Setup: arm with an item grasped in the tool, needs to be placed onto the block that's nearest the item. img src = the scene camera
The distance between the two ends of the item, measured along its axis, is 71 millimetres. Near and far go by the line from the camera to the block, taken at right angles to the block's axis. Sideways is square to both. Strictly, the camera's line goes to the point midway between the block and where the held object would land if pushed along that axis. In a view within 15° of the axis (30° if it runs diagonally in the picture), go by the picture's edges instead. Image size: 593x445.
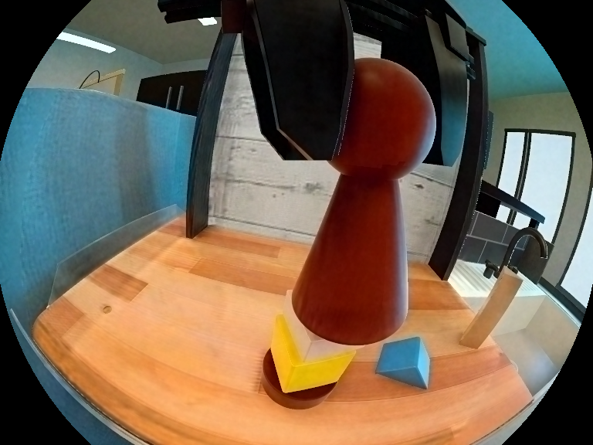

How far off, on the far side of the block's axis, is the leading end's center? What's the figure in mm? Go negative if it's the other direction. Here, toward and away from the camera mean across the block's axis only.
-6.8
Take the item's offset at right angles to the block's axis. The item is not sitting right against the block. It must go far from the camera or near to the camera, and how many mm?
Far from the camera, by 6.8 mm.
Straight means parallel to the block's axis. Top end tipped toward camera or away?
toward
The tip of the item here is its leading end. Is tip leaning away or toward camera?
away
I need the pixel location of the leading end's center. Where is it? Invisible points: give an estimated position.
(350, 300)
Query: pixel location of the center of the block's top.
(330, 308)
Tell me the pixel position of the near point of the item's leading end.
(335, 345)
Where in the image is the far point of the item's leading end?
(358, 269)
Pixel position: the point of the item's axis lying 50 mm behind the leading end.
(370, 139)
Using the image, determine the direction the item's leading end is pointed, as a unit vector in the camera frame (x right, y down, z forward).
[-0.01, 0.93, 0.36]
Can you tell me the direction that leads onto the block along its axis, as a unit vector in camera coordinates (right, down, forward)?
[-0.17, 0.93, 0.33]
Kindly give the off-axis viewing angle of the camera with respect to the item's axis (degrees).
49 degrees
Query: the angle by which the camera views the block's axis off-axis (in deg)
50 degrees
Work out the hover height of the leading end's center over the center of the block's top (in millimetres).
11.9 mm
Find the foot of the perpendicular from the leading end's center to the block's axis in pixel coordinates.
(338, 284)
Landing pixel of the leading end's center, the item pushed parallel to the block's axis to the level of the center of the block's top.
(340, 324)
